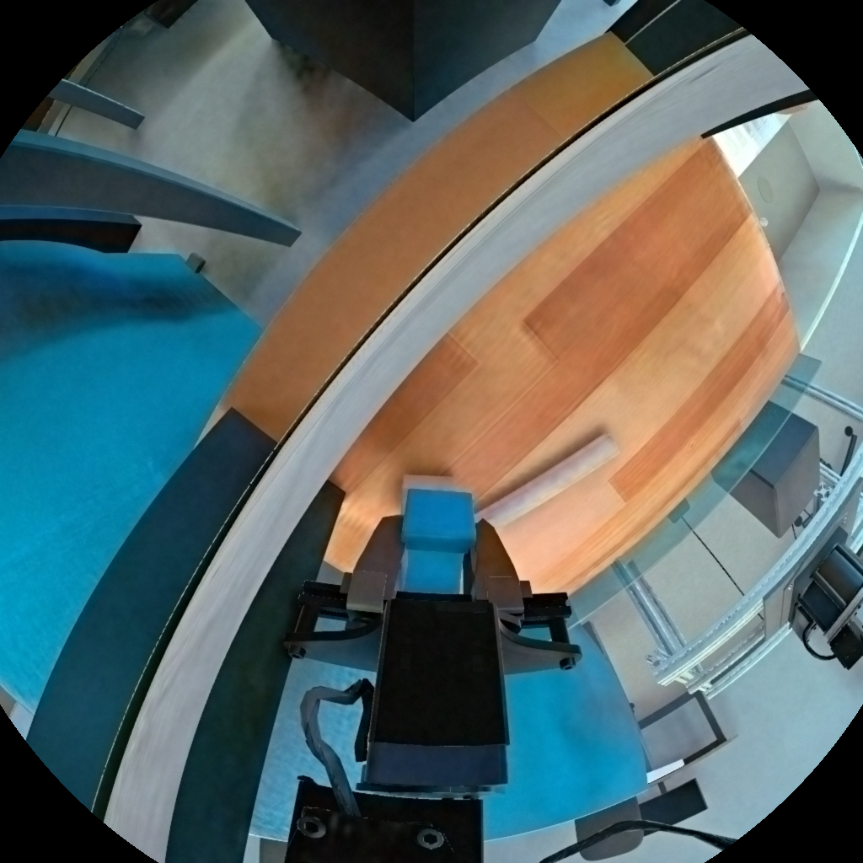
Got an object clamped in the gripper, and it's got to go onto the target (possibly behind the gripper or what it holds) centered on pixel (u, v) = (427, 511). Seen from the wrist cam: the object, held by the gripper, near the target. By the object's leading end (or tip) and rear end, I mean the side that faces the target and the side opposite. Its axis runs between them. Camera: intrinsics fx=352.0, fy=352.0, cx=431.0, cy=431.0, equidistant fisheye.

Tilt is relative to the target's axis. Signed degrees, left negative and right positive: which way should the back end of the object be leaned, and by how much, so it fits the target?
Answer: +6°
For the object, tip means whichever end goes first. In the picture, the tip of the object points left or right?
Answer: right
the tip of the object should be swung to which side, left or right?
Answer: left
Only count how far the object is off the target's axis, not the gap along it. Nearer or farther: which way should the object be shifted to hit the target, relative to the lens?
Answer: Farther
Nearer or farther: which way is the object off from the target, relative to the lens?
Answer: Nearer
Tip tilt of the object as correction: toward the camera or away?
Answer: As correction, the tip should be tilted 5° away from the camera.
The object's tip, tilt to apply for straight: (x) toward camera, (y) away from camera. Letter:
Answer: y
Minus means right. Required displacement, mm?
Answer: 2.2 mm
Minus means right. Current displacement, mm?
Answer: -2.2 mm
